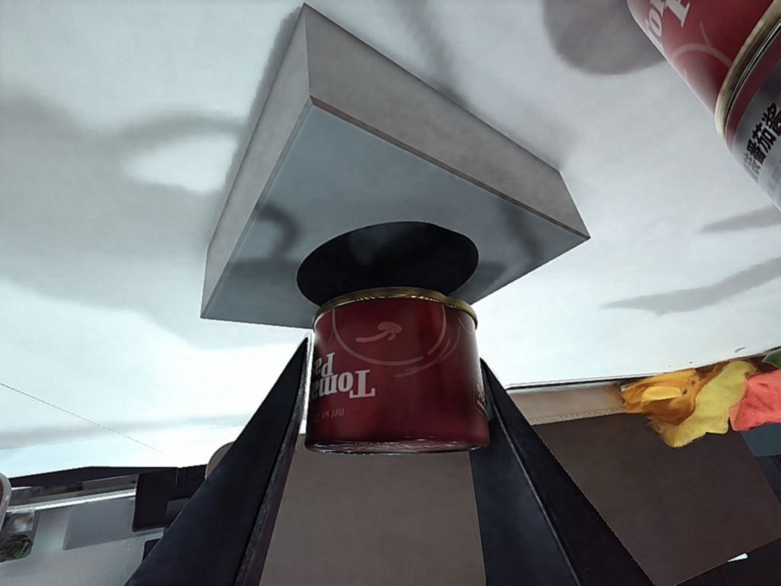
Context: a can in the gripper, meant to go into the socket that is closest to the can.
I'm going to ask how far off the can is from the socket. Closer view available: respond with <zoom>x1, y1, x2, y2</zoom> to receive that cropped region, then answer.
<zoom>210, 180, 550, 520</zoom>
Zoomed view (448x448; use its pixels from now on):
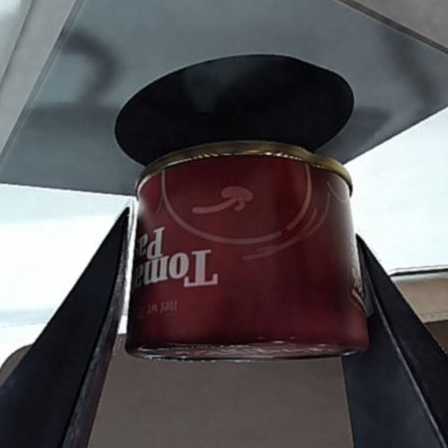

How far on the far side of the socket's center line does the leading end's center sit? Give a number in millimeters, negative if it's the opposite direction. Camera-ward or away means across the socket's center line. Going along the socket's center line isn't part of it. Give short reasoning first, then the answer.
Leading end at [243, 189], socket at [236, 129]
Gap along the axis ≈ 9.2 mm
Pushed straight in, it lands at [238, 157]
Its miss has a component of 28.4 px farther from the camera
Scale that way ≈ 1.78 px/mm
Offset = 28.4 / 1.78 = 16.0 mm
=> 16.0

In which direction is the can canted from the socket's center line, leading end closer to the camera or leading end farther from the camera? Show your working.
Leading end at [243, 189]
30 mm back along its center line: [246, 312]
If it were straight, that would be at [263, 311]
The difference has a component of 0.6 px closer to the camera
At about 0.5 px/mm, that's 0.6 / 0.5 = 1.2 mm
Its back end leans asin(1.2 / 30) = 2° that way, so its leading end points farther from the camera
=> farther

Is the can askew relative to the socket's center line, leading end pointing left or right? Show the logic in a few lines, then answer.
Leading end at [243, 189]
30 mm back along its center line: [246, 312]
If it were straight, that would be at [263, 311]
The difference has a component of 16.7 px left
At about 4.4 px/mm, that's 16.7 / 4.4 = 3.8 mm
Its back end leans asin(3.8 / 30) = 7° that way, so its leading end points right
=> right

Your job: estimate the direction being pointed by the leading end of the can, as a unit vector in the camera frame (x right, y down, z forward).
[-0.01, -0.88, 0.47]

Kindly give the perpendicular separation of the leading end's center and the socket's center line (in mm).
16.0
